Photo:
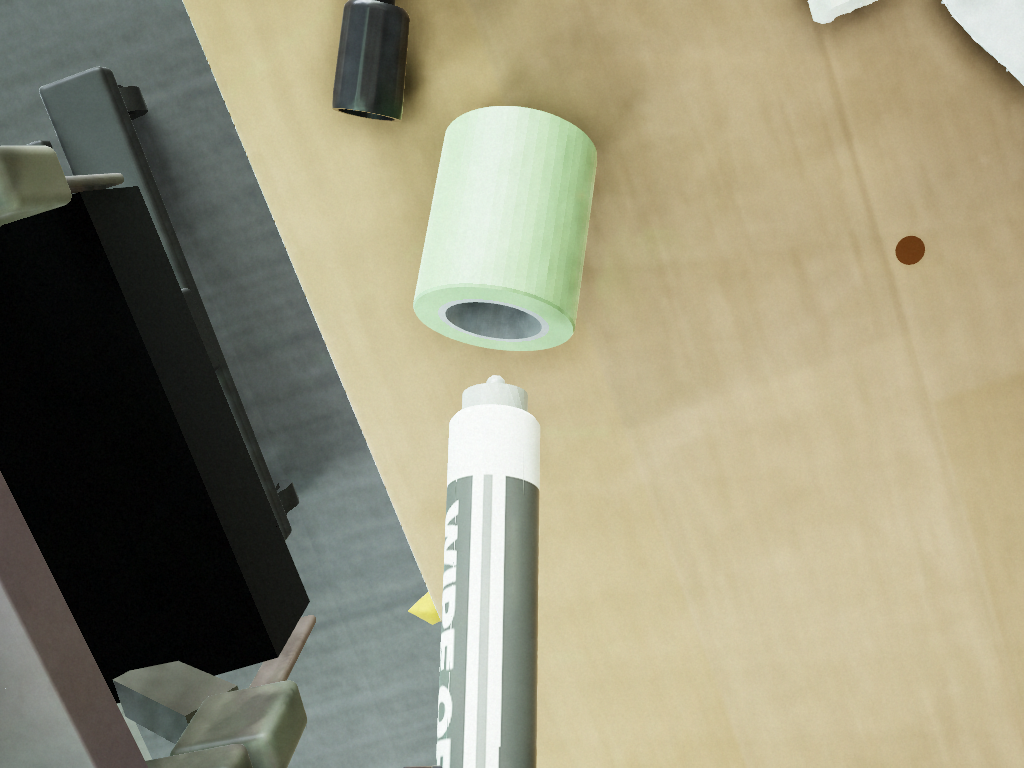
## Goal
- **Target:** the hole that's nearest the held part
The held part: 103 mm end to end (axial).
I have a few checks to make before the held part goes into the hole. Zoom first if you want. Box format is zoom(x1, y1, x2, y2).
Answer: zoom(250, 120, 840, 710)
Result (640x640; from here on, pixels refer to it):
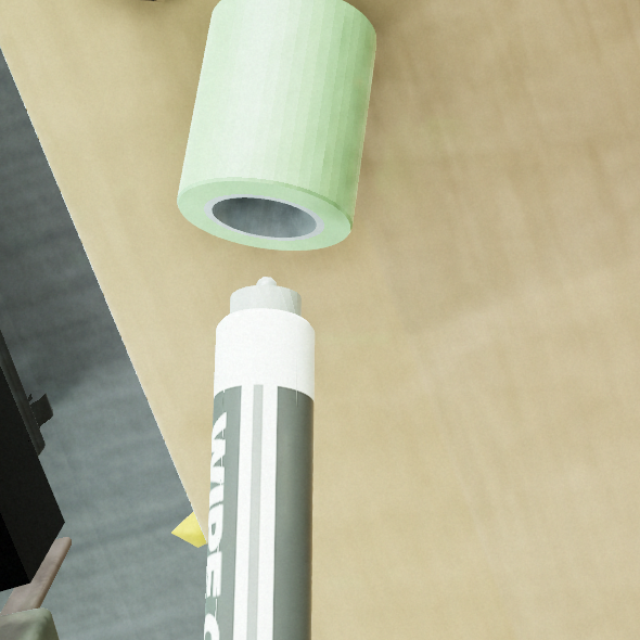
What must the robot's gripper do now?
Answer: Tilt the held part's rear end 7° left and 6° away from the camera, pivoting on its leading end. Shift the held part 2.3 mm left and 5.8 mm away from the camera. Then push it straight in.
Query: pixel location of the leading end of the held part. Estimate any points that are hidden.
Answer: [266, 277]
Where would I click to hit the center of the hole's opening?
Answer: [264, 218]
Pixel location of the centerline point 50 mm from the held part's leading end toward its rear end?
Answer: [259, 551]
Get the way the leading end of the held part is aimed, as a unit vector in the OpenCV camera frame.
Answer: [0.02, -0.92, 0.40]
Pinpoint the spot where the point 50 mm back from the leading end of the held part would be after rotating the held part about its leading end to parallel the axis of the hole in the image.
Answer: [223, 551]
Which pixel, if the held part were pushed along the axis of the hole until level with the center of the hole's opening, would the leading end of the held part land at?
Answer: [277, 208]
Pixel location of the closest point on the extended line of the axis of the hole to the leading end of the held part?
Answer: [253, 285]
